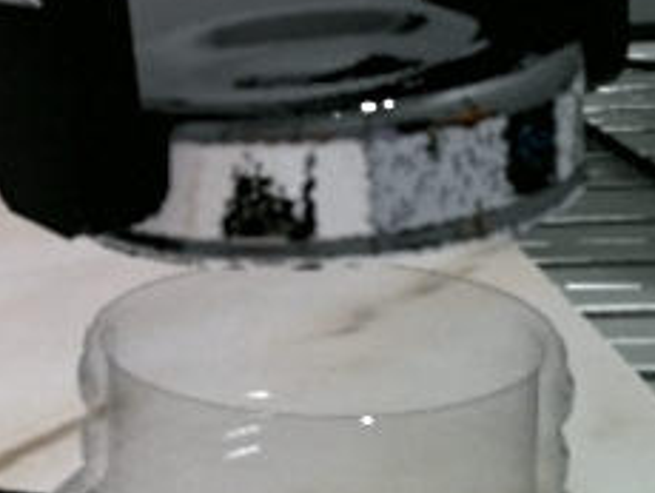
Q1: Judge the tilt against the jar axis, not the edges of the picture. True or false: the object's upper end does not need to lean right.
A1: false

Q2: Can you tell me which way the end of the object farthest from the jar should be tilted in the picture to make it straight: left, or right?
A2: Right

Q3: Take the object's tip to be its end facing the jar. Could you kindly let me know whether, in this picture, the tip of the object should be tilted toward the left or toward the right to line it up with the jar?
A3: The tip should be tilted toward the left.

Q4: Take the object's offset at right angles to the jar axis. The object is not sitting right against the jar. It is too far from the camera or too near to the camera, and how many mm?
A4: Too far from the camera, by 7.4 mm.

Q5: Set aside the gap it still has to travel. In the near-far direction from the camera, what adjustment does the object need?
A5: Move it nearer the camera.

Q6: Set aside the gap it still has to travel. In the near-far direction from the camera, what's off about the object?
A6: It's too far from the camera.

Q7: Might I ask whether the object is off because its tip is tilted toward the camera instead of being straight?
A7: No

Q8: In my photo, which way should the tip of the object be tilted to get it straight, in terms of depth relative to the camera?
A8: Toward the camera
